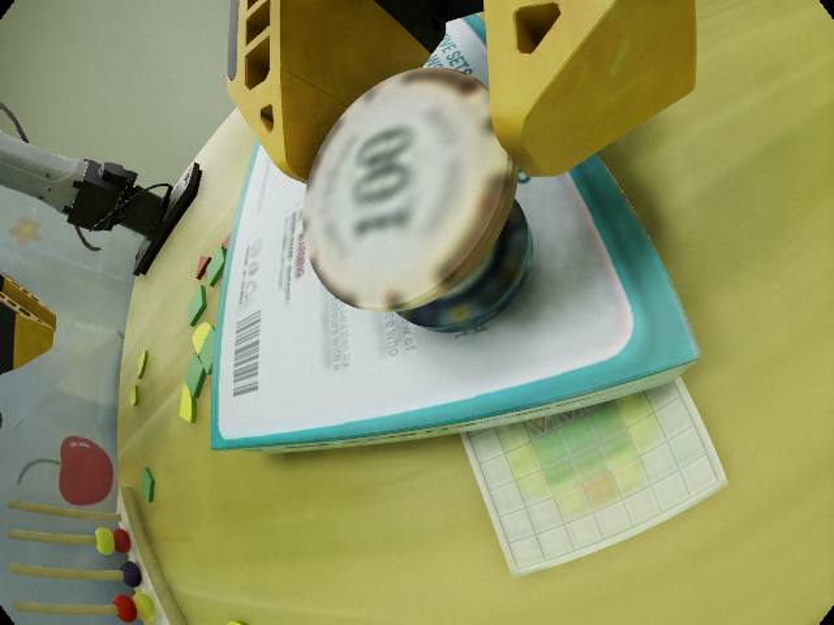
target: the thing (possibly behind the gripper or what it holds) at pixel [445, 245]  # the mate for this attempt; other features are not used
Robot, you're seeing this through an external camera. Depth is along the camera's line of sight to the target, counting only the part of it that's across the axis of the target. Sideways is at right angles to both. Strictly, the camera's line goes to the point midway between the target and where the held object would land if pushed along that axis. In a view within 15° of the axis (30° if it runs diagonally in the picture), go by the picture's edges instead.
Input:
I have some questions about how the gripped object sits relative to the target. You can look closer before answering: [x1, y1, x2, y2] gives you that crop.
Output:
[310, 50, 820, 560]
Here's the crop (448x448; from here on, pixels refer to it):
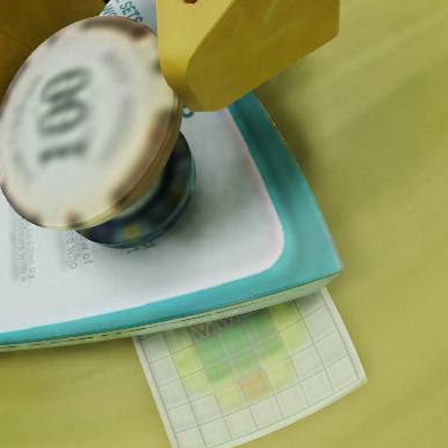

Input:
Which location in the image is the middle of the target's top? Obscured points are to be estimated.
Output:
[119, 172]

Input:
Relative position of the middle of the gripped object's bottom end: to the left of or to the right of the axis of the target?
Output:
right

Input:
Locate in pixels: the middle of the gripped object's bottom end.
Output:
[75, 117]

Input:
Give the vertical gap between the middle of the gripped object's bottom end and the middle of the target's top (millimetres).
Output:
30.6

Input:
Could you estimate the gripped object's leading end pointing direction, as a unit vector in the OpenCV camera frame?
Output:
[0.58, 0.05, 0.81]

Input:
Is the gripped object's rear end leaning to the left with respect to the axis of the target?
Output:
yes

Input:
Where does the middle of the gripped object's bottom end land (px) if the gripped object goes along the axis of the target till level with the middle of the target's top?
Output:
[144, 187]

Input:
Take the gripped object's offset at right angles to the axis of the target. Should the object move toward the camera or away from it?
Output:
away

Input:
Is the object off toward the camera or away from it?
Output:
toward

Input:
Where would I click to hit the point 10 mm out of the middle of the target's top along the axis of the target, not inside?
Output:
[100, 154]

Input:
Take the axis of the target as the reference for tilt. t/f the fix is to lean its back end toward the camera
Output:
false

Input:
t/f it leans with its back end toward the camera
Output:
true
